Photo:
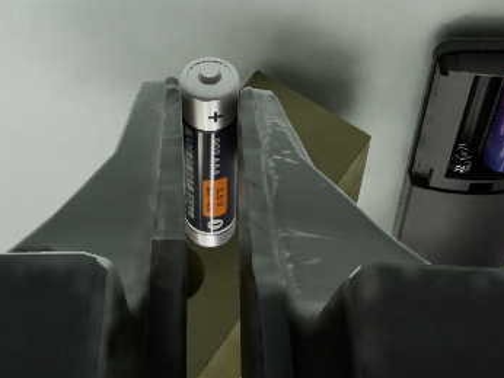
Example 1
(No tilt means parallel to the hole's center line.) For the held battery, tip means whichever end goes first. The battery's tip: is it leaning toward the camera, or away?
toward
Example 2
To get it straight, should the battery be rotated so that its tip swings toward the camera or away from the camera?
Away from the camera
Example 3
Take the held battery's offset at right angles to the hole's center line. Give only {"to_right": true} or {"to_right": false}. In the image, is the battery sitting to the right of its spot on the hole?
{"to_right": true}
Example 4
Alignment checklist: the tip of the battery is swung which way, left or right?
left
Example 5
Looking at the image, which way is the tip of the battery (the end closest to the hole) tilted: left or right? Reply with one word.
left
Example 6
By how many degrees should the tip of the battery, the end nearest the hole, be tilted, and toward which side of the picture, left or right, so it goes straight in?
2° to the right
